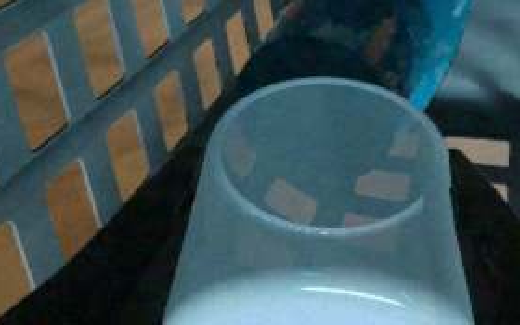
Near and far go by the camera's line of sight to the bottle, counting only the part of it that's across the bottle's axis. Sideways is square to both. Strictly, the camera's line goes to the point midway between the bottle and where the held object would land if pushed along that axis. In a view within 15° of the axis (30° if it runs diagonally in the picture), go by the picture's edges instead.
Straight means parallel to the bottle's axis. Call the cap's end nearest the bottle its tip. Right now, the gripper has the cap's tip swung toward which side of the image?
Left

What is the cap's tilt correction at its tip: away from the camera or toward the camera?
The tip needs 7° away from the camera.

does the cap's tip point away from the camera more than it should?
no

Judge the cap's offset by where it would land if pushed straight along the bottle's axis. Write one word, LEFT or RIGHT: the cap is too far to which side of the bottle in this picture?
RIGHT

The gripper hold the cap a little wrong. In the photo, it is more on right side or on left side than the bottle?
Right side
